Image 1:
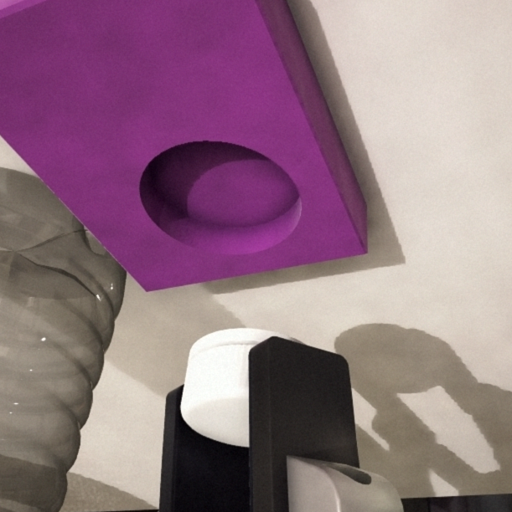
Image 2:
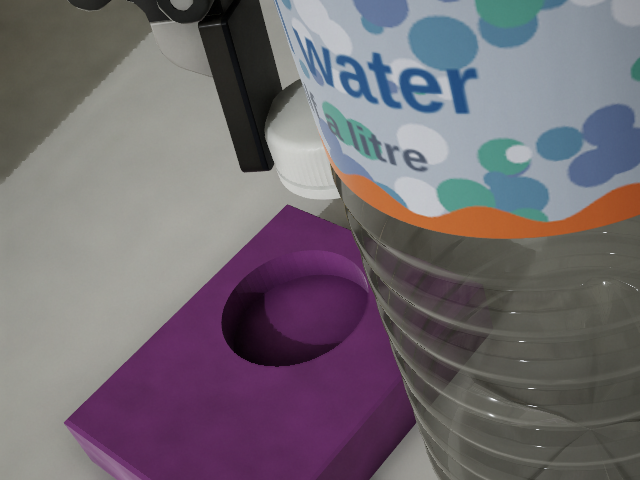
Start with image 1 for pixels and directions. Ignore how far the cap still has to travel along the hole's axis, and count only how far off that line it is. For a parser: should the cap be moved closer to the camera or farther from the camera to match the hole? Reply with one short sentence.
It should be moved closer to the camera.

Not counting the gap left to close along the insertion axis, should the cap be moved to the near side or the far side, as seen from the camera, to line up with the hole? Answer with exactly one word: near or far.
near

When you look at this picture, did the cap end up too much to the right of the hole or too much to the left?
right
